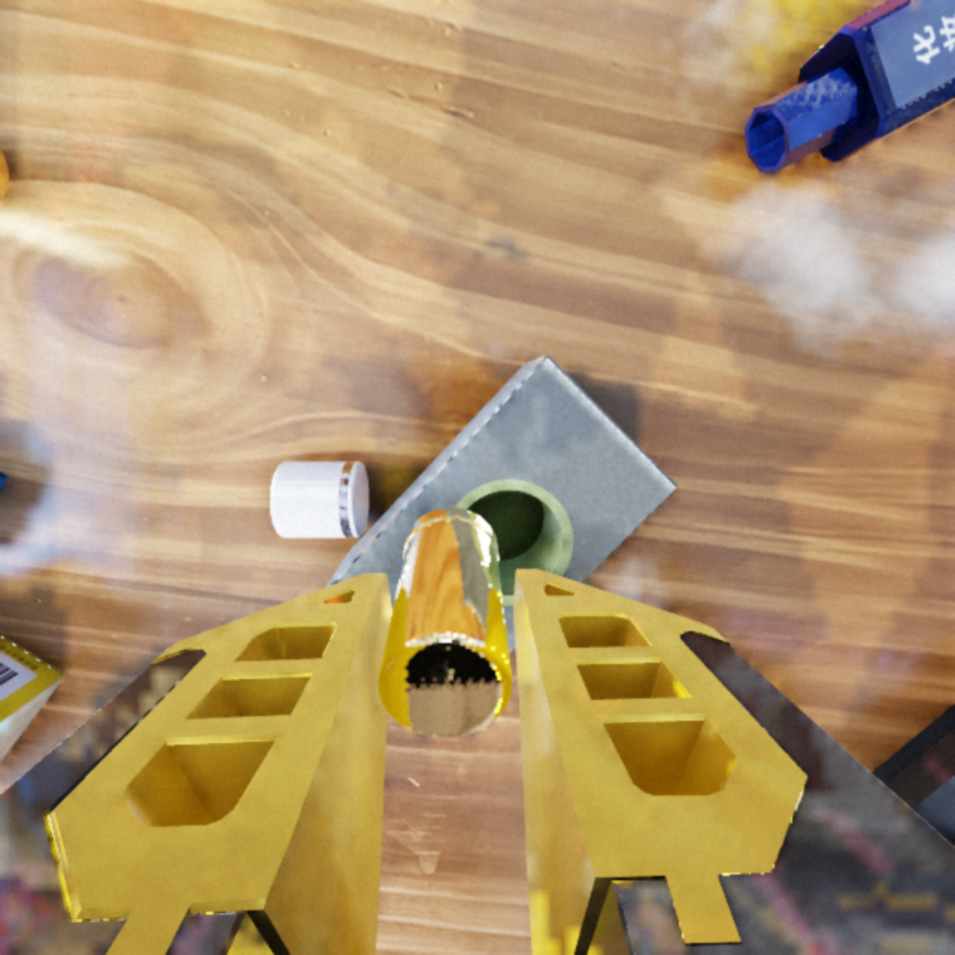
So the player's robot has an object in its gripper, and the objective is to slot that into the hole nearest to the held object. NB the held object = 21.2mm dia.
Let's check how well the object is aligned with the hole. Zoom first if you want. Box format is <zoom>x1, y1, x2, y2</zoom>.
<zoom>230, 400, 620, 790</zoom>
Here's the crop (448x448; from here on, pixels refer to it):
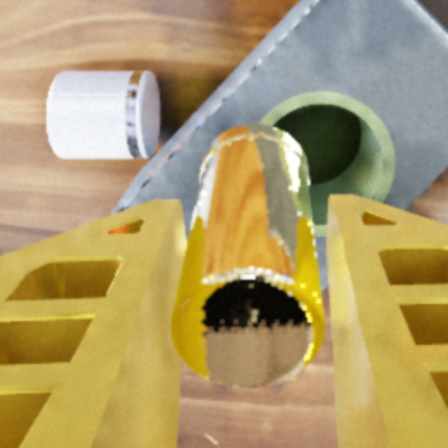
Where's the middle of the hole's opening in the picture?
[320, 165]
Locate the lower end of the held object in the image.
[254, 171]
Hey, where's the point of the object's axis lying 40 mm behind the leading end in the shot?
[249, 329]
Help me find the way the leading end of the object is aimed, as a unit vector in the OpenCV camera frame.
[-0.03, -0.39, 0.92]
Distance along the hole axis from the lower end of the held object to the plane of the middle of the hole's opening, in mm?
4.3 mm
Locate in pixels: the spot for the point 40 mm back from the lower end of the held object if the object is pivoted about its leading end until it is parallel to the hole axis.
[252, 269]
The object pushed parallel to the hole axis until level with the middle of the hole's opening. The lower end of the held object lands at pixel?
[255, 165]
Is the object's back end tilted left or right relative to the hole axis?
Left
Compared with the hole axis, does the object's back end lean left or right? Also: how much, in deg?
Left, 3 degrees
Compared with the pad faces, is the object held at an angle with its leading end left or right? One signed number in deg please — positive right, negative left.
0
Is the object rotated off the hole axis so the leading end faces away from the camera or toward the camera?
Toward
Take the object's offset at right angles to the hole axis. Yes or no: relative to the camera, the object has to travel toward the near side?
No
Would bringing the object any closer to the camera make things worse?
Yes
